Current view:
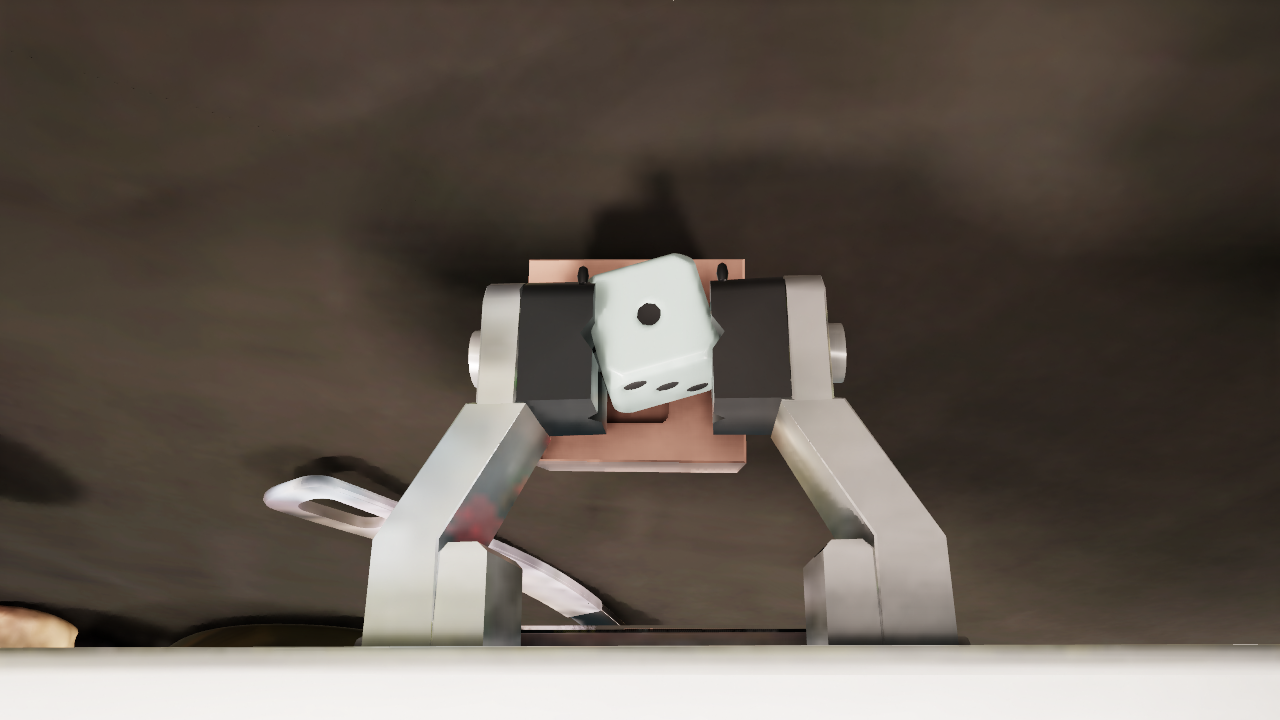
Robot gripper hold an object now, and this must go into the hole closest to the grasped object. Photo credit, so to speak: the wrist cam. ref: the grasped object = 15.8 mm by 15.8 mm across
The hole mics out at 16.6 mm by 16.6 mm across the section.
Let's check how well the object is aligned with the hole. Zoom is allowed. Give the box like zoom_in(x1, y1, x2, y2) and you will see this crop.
zoom_in(500, 250, 860, 610)
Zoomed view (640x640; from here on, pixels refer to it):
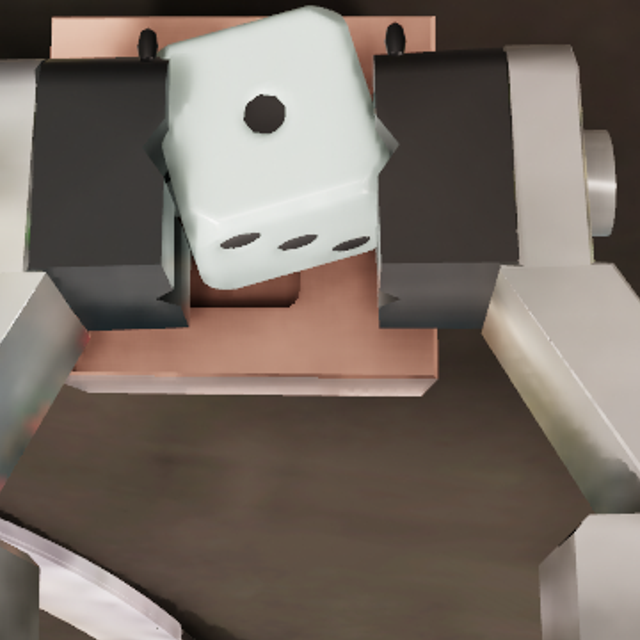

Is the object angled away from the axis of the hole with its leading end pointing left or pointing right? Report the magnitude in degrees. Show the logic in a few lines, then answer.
Leading end at (276, 186)
10 mm back along its center line: (269, 141)
If it were straight, that would be at (271, 161)
The difference has a component of 2.0 px left
At about 13.12 px/mm, that's 2.0 / 13.12 = 0.2 mm
Its tail end leans asin(0.2 / 10) = 1° that way, so its leading end points right
Final answer: 1° right

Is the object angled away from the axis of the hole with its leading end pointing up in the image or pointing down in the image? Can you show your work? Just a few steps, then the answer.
Leading end at (276, 186)
10 mm back along its center line: (269, 141)
If it were straight, that would be at (271, 161)
The difference has a component of 19.8 px up in the image
At about 12.84 px/mm, that's 19.8 / 12.84 = 1.5 mm
Its tail end leans asin(1.5 / 10) = 9° that way, so its leading end points down in the image
Final answer: down

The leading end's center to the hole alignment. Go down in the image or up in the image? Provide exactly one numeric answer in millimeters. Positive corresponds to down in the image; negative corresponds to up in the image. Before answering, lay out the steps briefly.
Leading end at (276, 186), hole at (205, 212)
Gap along the axis ≈ 7.6 mm
Pushed straight in, it lands at (279, 202)
Its miss has a component of 9.7 px up in the image
Scale that way ≈ 11.27 px/mm
Offset = 9.7 / 11.27 = 0.9 mm
Final answer: 0.9

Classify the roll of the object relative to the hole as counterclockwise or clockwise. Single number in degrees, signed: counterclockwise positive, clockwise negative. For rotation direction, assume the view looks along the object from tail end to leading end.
17

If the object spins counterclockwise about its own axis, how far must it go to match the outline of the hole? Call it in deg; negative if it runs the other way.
-17

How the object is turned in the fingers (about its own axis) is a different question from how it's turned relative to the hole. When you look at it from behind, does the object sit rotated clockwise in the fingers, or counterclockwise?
counterclockwise

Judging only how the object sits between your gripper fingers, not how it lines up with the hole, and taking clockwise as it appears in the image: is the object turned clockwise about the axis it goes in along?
No
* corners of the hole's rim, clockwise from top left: (113, 119), (301, 120), (299, 308), (107, 306)
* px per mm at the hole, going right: 11.4
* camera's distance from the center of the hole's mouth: 13.4 cm
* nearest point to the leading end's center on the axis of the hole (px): (197, 197)
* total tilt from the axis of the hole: 9°
